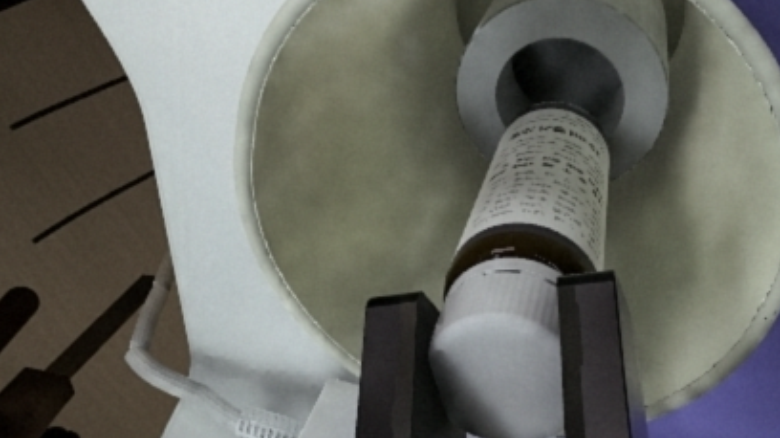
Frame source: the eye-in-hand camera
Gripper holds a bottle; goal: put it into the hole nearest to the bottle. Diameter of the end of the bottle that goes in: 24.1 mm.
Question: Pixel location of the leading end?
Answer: [554, 150]
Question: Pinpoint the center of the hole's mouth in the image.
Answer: [558, 99]
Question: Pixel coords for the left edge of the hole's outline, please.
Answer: [496, 85]
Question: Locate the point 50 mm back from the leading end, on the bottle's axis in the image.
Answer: [526, 266]
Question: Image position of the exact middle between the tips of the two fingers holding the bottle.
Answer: [507, 313]
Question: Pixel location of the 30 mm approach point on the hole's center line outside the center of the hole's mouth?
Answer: [542, 165]
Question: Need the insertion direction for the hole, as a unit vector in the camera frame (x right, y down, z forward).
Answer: [0.20, -0.50, 0.84]
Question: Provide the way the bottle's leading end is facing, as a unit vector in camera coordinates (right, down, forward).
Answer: [0.19, -0.42, 0.89]
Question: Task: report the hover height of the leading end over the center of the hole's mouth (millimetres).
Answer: 3 mm
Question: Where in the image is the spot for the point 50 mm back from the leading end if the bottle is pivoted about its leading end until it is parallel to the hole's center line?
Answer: [522, 289]
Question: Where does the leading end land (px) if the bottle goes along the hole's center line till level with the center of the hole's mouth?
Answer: [556, 143]
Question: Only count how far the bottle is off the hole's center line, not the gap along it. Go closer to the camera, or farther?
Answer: Closer.
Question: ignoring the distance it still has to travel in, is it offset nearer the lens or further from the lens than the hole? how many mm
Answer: further from the lens, 11 mm
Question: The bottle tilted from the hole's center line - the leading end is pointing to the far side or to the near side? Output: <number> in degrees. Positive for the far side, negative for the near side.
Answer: +5.4
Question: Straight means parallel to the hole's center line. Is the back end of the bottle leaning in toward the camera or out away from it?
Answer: toward
